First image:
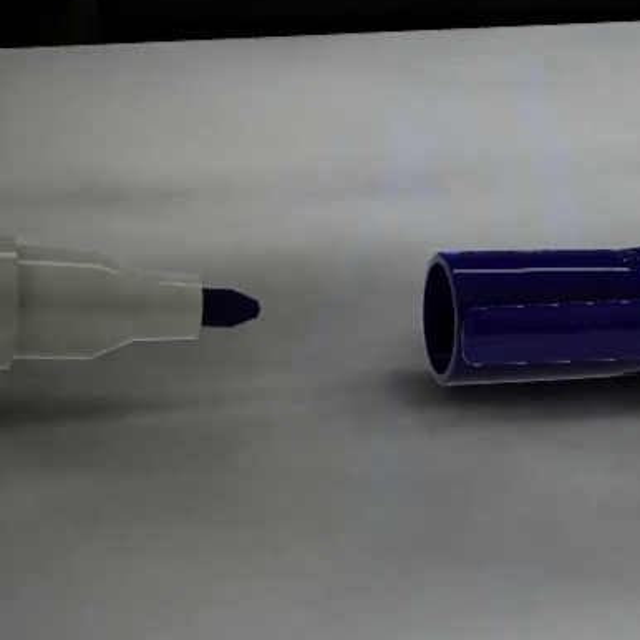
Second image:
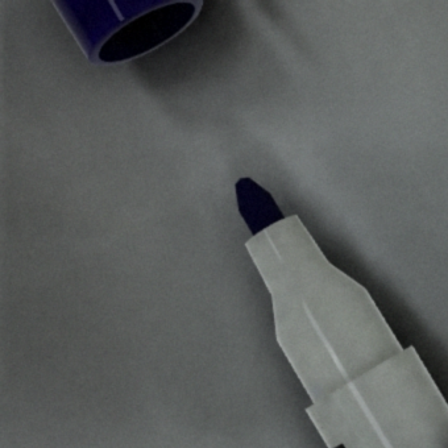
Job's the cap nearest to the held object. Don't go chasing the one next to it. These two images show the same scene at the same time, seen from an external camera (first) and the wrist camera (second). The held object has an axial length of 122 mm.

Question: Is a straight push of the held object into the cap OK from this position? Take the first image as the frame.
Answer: Not yet. Swing the held object's back end 4° toward the bottom of the picture, pivoting on its leading end. Then push it straight in.
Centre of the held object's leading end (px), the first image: (261, 309)
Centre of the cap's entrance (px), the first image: (438, 318)
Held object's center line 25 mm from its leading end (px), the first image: (40, 302)
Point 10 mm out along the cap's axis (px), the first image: (356, 321)
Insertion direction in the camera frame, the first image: [0.94, -0.04, 0.35]
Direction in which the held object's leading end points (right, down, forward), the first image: [0.93, 0.03, 0.35]
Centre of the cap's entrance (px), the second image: (147, 32)
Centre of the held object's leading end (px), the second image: (240, 178)
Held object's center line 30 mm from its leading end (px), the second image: (365, 387)
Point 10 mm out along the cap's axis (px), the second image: (191, 101)
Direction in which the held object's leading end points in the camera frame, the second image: [-0.52, -0.86, 0.01]
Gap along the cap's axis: 21.5 mm
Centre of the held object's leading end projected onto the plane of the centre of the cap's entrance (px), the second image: (145, 27)
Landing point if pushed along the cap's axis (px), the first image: (440, 303)

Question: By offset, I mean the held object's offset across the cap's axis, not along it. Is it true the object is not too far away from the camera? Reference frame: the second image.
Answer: Yes

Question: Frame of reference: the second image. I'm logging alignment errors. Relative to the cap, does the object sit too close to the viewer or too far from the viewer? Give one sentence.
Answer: It sits too close to the viewer.
